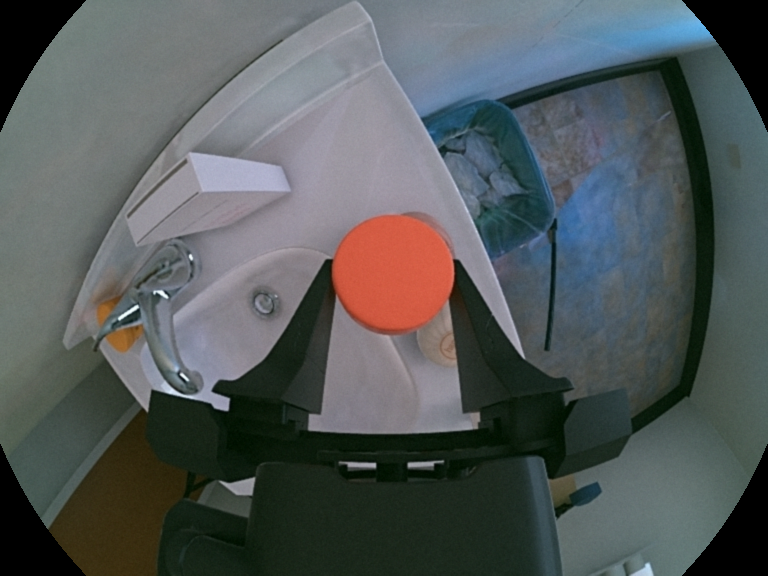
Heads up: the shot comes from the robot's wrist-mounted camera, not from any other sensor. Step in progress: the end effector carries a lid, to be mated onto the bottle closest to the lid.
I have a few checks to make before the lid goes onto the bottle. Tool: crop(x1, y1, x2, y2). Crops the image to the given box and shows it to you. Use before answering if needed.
crop(290, 190, 530, 430)
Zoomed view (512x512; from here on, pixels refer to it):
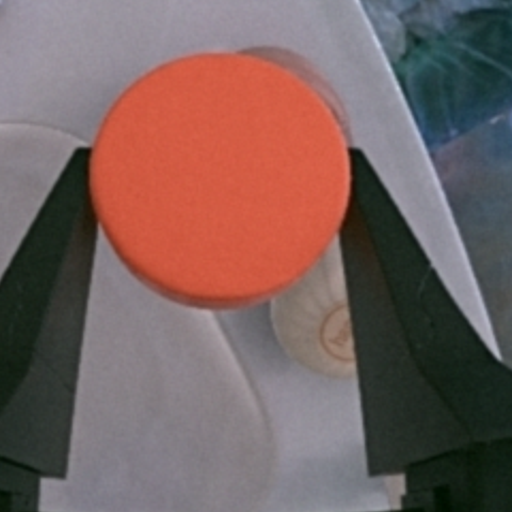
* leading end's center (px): (218, 191)
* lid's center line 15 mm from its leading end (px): (220, 170)
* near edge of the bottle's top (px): (273, 75)
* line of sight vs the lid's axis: 17°
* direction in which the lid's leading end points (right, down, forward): [0.00, 0.27, 0.96]
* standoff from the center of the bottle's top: 28 mm
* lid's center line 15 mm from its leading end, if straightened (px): (214, 216)
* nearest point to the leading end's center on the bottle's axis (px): (271, 198)
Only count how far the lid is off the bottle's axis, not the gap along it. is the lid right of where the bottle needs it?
no
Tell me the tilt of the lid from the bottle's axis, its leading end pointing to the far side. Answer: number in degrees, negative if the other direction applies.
38
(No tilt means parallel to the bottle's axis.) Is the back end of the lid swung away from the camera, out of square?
No
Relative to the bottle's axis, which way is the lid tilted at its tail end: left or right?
right
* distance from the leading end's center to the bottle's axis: 12 mm
